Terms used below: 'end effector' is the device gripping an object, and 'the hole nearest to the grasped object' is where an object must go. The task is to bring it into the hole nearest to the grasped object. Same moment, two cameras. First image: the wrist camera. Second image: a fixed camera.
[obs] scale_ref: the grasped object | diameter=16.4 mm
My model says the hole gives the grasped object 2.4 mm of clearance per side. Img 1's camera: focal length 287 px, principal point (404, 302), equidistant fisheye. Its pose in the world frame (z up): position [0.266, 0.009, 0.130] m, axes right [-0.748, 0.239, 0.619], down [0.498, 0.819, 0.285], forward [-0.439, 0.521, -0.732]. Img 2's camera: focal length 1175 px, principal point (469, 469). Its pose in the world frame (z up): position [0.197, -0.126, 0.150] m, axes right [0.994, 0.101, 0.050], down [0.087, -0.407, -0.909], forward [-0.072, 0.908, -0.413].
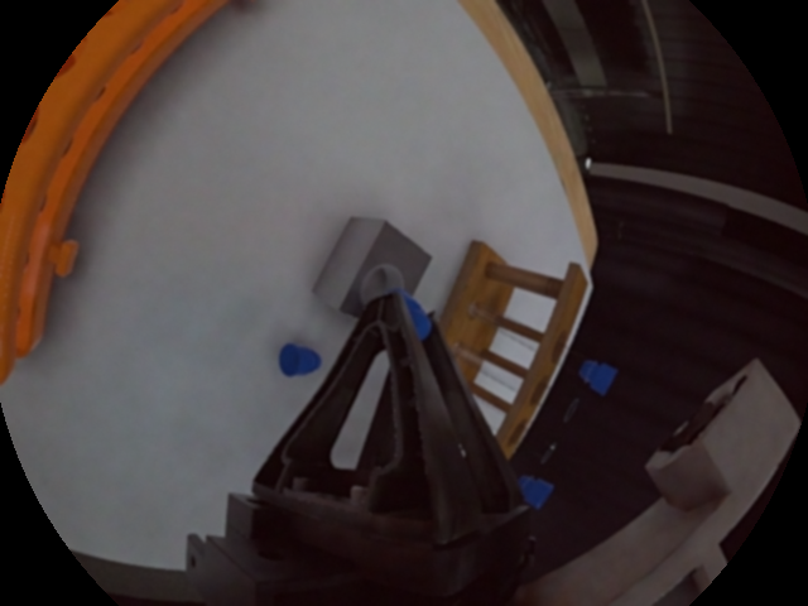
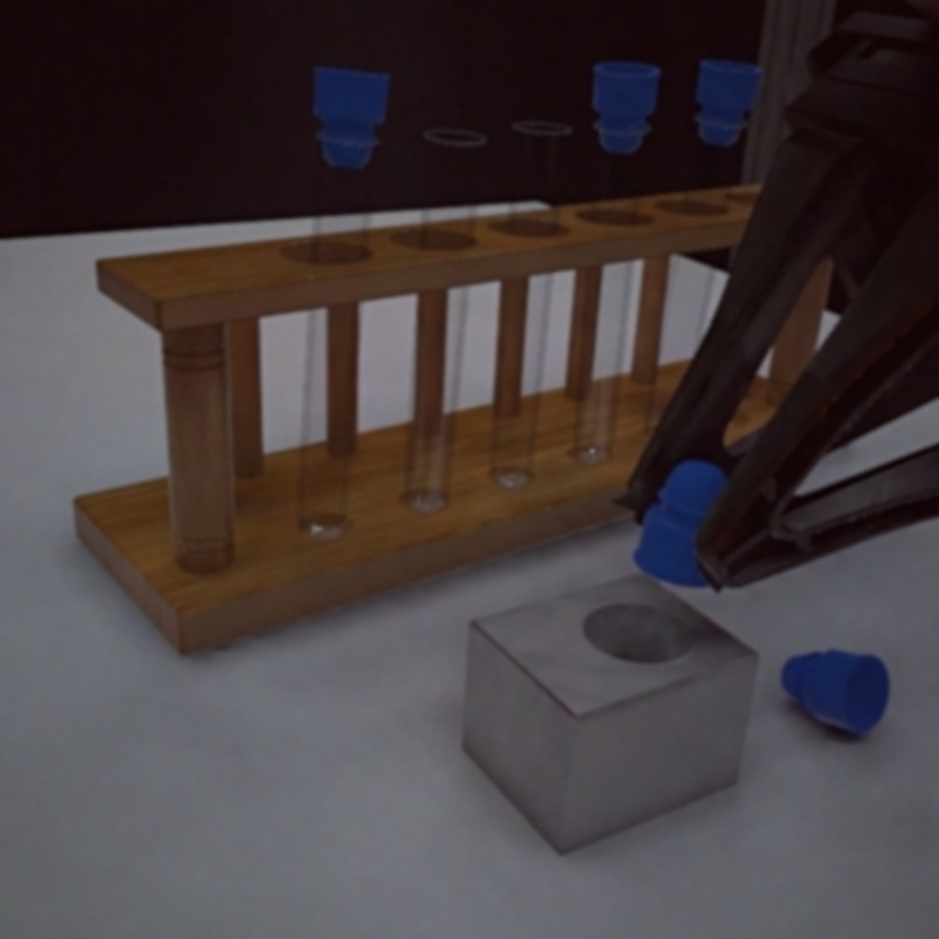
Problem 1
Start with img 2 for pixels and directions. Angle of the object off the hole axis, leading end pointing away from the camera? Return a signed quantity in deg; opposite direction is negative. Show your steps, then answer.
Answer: Leading end at (676, 567)
20 mm back along its center line: (703, 468)
If it were straight, that would be at (689, 469)
The difference has a component of 3.7 px away from the camera
At about 2.22 px/mm, that's 3.7 / 2.22 = 1.7 mm
Its back end leans asin(1.7 / 20) = 5° that way, so its leading end points towards the camera
Answer: -5

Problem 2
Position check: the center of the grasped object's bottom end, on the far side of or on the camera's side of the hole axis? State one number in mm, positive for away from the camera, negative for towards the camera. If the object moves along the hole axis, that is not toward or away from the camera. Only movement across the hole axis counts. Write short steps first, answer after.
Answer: Img 2: leading end at (676, 567), hole at (638, 632)
Img 1: leading end at (392, 307), hole at (382, 290)
Let g be the gap along the axis, d the offset away from img 2's camera, and s the offset to the right in img 2
s ≈ 5.4 mm
In img 2 it looks 12.8 mm out along the axis: 0.85 g + 0.52 d - 0.01 s = 12.8
In img 1 it looks 4.6 mm across the axis (down is positive): 0.73 d + 0.68 s = 4.6
Solving: g = 14.3 mm, d = 1.3 mm
Answer: 1.3

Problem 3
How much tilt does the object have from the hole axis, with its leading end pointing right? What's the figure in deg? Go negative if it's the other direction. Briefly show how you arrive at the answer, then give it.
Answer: Leading end at (676, 567)
20 mm back along its center line: (703, 468)
If it were straight, that would be at (689, 469)
The difference has a component of 13.1 px right
At about 5.69 px/mm, that's 13.1 / 5.69 = 2.3 mm
Its back end leans asin(2.3 / 20) = 7° that way, so its leading end points left
Answer: -7

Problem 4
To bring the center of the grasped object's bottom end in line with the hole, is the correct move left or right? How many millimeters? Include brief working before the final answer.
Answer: Leading end at (676, 567), hole at (638, 632)
Gap along the axis ≈ 14.3 mm
Pushed straight in, it lands at (667, 633)
Its miss has a component of 28.8 px right
Scale that way ≈ 5.34 px/mm
Offset = 28.8 / 5.34 = 5.4 mm
Answer: left, 5.4 mm
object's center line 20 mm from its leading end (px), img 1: (422, 331)
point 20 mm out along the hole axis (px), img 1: (411, 303)
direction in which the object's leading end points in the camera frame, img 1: [-0.54, -0.40, 0.74]
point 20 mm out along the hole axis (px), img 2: (650, 539)
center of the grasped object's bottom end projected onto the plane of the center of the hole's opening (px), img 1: (373, 297)

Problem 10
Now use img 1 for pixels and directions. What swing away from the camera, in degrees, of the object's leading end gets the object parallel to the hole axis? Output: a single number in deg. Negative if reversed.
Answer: -1

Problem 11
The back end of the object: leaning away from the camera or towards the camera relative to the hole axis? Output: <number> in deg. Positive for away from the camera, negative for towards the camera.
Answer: -1

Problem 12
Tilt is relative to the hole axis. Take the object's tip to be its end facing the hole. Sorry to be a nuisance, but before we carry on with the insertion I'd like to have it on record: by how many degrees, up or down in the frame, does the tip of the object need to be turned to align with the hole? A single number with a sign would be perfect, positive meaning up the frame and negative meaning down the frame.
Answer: -8°

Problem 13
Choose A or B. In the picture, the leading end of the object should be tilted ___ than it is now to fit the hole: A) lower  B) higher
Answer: A
